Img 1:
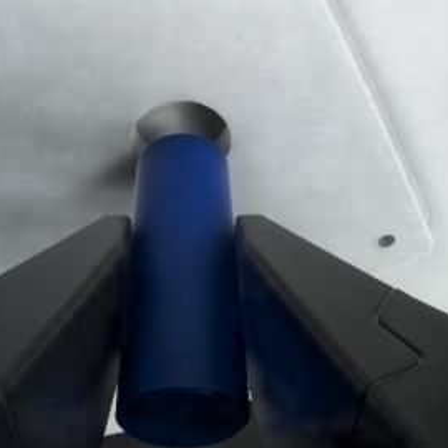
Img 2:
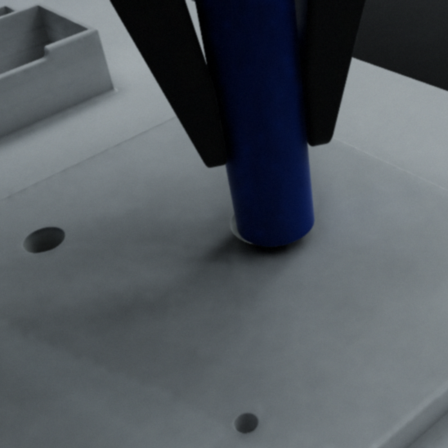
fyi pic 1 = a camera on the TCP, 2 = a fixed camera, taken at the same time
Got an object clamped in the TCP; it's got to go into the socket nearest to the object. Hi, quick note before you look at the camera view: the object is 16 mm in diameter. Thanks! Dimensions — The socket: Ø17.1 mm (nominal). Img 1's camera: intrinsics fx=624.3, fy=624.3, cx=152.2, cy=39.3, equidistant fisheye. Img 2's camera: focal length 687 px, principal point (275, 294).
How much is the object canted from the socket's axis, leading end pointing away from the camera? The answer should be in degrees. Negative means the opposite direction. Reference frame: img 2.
-1

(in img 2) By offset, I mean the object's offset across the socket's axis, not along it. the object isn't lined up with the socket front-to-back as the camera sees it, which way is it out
forward, toward the camera

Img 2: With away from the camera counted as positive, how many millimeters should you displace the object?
4.3 mm
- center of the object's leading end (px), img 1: (182, 168)
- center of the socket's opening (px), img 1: (180, 142)
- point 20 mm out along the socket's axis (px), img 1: (181, 224)
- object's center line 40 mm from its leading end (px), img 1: (183, 362)
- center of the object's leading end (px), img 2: (275, 223)
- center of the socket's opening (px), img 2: (271, 219)
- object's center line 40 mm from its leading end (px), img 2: (249, 31)
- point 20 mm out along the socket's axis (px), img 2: (260, 135)
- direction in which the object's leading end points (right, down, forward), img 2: [0.11, 0.74, 0.66]
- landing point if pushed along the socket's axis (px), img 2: (276, 230)
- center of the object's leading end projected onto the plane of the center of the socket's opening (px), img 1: (182, 162)
